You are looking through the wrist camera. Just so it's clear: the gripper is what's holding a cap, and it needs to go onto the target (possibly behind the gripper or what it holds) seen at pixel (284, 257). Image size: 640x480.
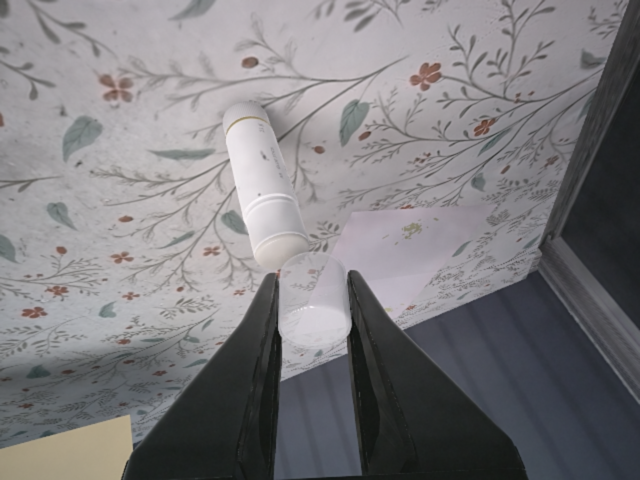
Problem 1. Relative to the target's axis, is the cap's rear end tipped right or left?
left
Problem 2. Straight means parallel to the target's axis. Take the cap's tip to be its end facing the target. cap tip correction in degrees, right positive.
-12
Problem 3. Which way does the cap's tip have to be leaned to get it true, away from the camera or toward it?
Toward
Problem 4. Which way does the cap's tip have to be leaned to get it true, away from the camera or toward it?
Toward
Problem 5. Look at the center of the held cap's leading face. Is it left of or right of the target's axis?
right
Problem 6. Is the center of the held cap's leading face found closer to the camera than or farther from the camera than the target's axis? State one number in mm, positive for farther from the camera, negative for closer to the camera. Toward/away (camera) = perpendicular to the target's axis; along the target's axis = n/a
1
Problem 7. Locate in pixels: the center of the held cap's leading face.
[312, 275]
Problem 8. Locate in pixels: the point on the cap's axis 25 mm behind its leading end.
[315, 329]
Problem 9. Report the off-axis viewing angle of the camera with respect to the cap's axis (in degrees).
47 degrees
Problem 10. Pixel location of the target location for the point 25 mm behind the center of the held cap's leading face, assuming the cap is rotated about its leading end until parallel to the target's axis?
[332, 334]
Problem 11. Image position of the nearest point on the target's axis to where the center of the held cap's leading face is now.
[291, 280]
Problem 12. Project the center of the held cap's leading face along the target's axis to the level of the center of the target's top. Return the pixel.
[305, 252]
